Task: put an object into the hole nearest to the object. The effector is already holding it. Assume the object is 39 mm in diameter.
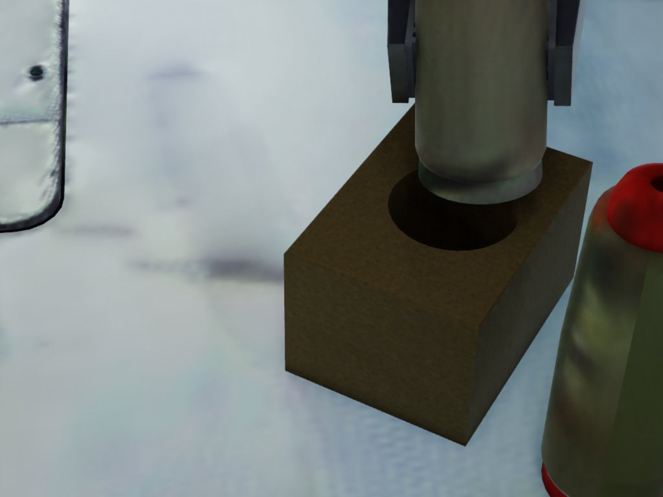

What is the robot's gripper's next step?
Swing the object's top 4 deg right and 9 deg towards the camera, pivoting on its bottom. Move the object 6.8 mm left and 3.1 mm towards the camera. Then guide it straight in.
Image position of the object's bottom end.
(480, 172)
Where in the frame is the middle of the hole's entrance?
(454, 206)
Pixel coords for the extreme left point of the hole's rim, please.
(388, 199)
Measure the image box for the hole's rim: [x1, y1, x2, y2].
[388, 164, 520, 250]
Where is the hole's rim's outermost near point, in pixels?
(449, 250)
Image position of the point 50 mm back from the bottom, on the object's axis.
(482, 19)
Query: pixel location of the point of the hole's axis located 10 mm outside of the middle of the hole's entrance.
(456, 180)
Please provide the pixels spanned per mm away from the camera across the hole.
2.1
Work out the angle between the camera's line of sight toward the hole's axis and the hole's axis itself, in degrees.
50 deg
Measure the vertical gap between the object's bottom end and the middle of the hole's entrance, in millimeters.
11.4 mm
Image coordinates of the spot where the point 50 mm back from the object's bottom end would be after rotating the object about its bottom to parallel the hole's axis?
(494, 34)
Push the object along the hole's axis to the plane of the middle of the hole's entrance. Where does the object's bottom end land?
(477, 201)
